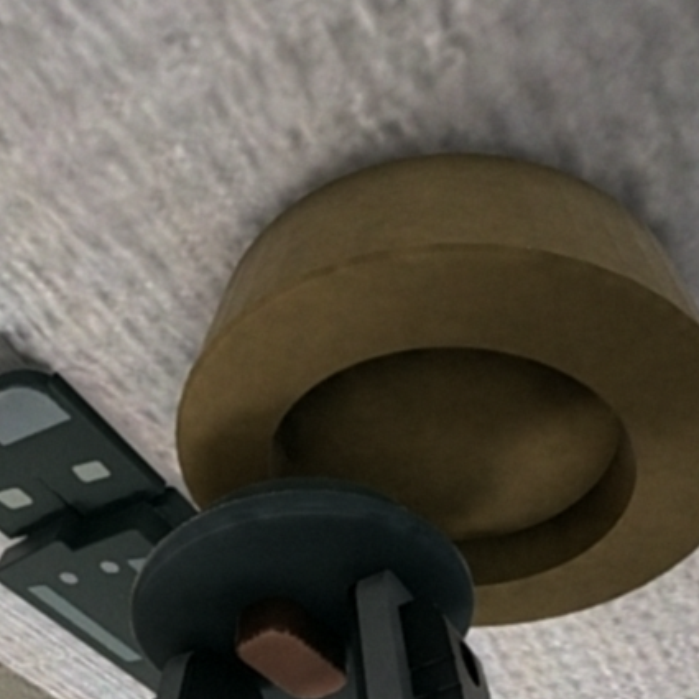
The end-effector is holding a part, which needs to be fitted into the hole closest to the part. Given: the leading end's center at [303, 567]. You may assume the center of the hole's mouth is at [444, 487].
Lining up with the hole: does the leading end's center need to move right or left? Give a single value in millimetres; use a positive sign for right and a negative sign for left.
25.4

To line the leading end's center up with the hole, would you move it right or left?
Right

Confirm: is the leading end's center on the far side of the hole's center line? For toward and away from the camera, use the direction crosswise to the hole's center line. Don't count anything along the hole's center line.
Yes

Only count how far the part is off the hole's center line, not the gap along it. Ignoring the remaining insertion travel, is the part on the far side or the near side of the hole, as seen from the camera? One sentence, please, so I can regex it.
It is on the far side.

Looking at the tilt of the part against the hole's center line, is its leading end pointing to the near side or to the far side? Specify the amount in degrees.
Far side, 5°

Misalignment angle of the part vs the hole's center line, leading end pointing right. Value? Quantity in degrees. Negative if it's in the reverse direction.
-9

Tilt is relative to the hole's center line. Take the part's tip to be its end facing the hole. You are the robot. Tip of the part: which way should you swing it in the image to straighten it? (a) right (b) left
a
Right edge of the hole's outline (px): [629, 503]
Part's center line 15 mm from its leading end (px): [304, 639]
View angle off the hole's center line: 50°
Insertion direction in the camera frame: [0.11, -0.62, 0.78]
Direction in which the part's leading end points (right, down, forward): [-0.05, -0.55, 0.83]
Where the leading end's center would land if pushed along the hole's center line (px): [309, 528]
